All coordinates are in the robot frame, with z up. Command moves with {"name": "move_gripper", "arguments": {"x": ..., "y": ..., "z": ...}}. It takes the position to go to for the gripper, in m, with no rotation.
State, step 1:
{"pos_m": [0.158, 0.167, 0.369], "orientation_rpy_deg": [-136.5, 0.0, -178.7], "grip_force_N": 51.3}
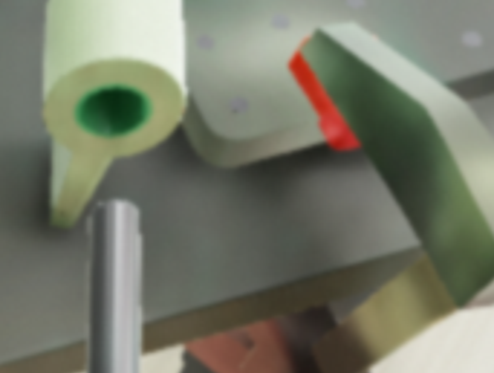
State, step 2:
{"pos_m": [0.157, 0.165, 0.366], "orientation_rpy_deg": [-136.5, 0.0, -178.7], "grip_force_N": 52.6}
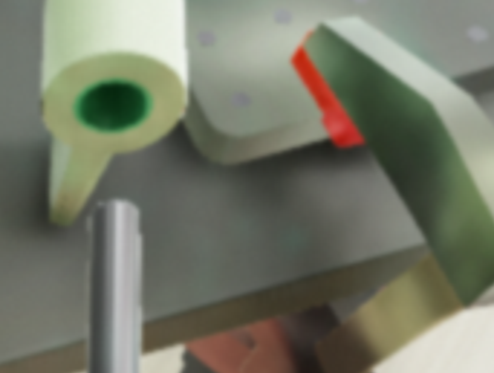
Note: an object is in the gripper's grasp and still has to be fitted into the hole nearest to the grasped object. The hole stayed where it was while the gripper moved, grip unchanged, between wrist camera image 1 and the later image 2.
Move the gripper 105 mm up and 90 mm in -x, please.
{"name": "move_gripper", "arguments": {"x": 0.067, "y": 0.165, "z": 0.471}}
